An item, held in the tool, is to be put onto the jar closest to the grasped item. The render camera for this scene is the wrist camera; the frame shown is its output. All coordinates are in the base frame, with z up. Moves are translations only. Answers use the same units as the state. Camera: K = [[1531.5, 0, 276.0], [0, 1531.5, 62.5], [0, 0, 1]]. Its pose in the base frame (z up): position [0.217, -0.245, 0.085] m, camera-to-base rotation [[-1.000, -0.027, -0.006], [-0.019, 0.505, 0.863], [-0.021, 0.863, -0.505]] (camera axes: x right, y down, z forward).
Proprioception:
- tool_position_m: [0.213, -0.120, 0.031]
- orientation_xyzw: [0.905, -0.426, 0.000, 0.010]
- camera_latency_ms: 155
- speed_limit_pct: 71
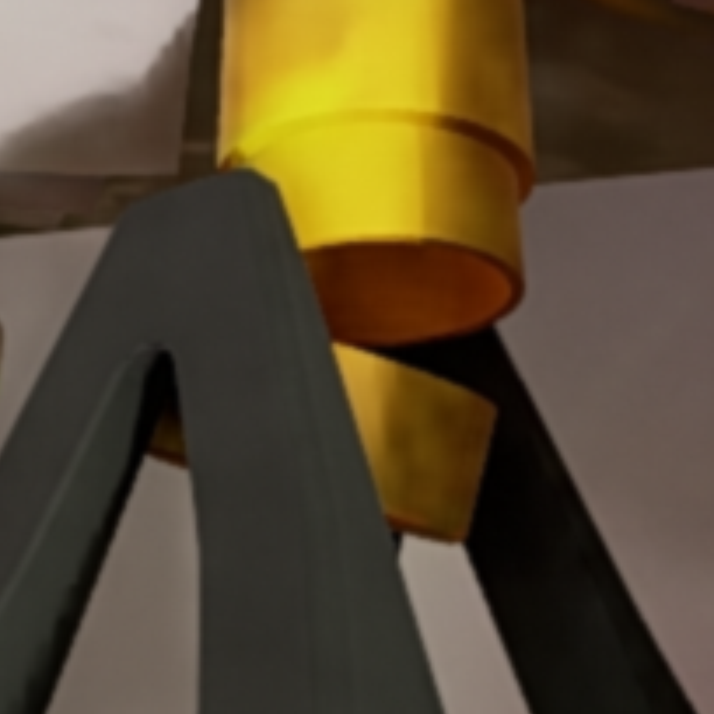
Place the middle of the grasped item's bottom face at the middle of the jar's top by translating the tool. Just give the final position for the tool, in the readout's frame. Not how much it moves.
[0.209, -0.124, 0.026]
